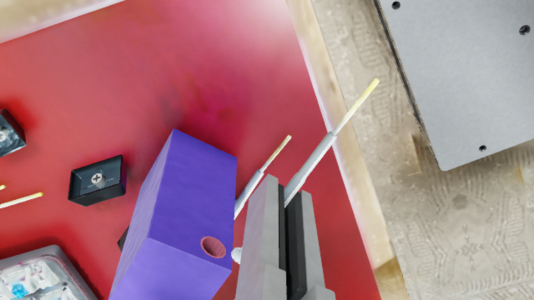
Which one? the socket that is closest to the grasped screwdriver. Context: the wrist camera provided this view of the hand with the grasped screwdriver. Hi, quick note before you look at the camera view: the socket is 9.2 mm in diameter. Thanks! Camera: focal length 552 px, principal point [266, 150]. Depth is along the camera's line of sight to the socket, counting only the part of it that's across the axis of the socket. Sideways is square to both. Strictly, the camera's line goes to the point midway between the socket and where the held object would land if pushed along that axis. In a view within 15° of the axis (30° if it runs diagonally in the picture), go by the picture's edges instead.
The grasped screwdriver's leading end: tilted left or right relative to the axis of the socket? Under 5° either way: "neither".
neither
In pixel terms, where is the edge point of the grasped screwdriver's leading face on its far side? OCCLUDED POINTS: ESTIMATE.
[241, 253]
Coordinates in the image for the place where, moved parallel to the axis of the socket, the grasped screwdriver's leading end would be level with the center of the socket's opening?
[238, 258]
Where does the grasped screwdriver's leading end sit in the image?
[238, 258]
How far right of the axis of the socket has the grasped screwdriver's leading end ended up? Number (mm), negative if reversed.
10.1
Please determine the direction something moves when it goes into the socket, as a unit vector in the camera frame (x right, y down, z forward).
[-0.50, 0.74, 0.45]
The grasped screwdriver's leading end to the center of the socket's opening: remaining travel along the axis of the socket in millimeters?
0.5 mm
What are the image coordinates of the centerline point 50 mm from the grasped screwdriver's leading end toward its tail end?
[312, 162]
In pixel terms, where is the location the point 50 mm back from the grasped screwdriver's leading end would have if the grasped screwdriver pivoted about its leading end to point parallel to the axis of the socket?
[310, 161]
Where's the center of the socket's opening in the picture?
[213, 247]
